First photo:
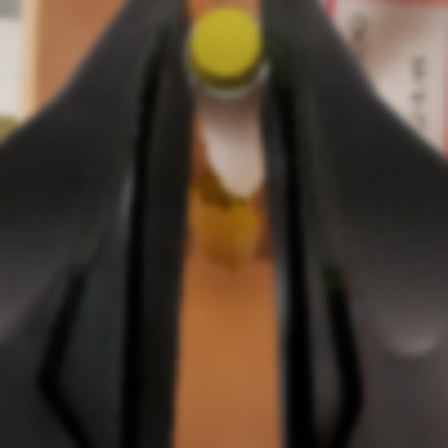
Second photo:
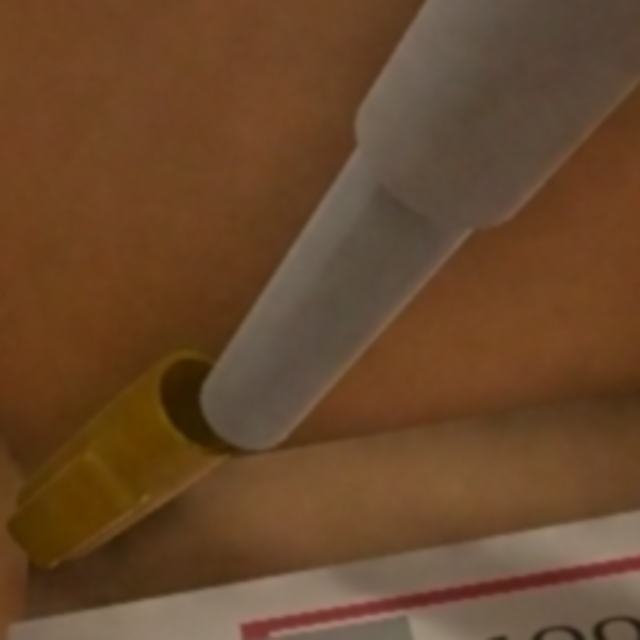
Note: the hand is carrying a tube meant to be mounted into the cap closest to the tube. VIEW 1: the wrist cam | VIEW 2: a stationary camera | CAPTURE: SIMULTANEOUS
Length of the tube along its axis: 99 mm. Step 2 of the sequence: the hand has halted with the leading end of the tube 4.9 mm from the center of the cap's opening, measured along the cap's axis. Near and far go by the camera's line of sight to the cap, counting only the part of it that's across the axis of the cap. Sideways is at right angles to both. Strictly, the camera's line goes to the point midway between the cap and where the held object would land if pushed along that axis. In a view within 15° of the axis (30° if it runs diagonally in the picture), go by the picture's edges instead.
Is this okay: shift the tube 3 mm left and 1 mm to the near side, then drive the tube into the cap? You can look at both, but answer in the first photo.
Not yet. Tilt the tube's back end 14 degrees to the far side, pivoting on its leading end. Then make that move, and slide it straight in.
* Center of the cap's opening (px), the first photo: (225, 186)
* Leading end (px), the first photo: (241, 174)
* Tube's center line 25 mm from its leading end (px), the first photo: (239, 152)
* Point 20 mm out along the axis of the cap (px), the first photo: (228, 143)
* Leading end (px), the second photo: (246, 406)
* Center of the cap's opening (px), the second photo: (202, 402)
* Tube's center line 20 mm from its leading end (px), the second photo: (379, 234)
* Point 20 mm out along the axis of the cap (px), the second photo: (373, 267)
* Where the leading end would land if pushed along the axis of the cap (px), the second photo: (211, 432)
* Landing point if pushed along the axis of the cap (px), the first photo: (240, 184)
